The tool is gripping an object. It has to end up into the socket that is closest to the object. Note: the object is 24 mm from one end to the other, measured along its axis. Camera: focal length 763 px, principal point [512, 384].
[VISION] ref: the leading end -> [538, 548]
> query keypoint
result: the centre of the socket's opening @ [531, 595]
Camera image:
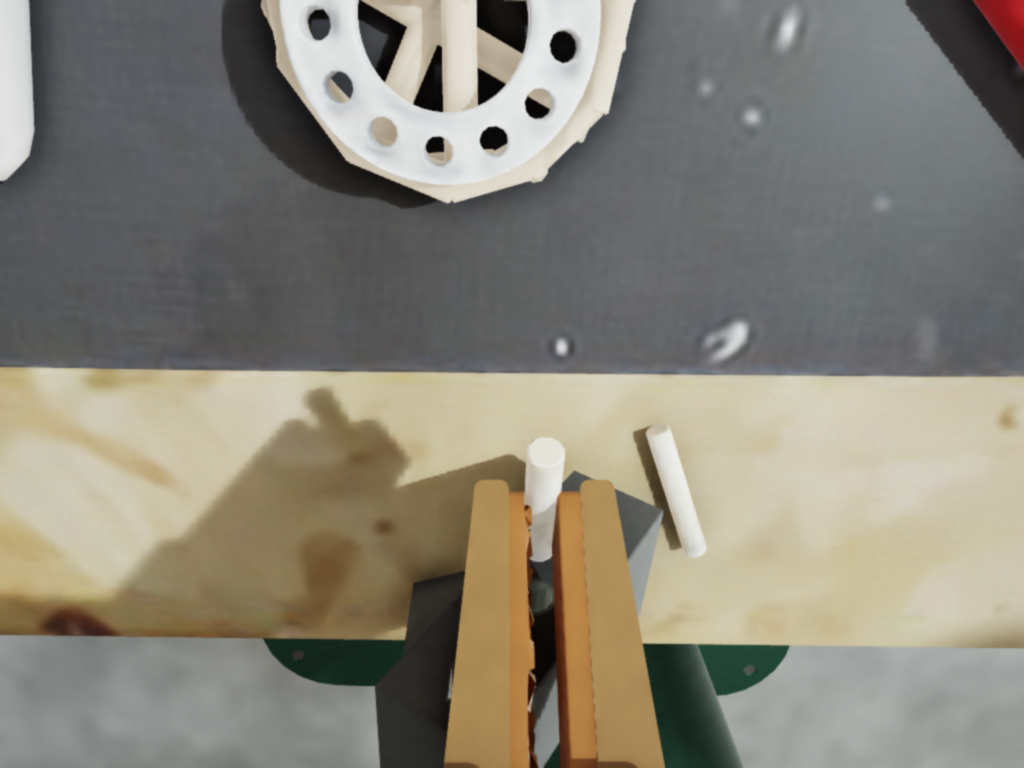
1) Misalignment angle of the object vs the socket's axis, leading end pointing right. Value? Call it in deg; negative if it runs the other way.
1
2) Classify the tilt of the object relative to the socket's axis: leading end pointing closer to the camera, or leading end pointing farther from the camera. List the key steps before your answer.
If it were straight, the object would be seen about 44° from end-on
It's seen about 29° from end-on
Its back end leans 44 - 29 = 15° closer to the camera, so its leading end points farther from the camera
=> farther
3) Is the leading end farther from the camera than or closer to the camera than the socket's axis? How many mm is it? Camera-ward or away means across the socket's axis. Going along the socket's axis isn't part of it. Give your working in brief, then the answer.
Leading end at [538, 548], socket at [531, 595]
Gap along the axis ≈ 7.0 mm
Pushed straight in, it lands at [534, 581]
Its miss has a component of 14.5 px farther from the camera
Scale that way ≈ 5.23 px/mm
Offset = 14.5 / 5.23 = 2.8 mm
=> 2.8 mm farther
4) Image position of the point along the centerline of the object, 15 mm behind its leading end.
[542, 490]
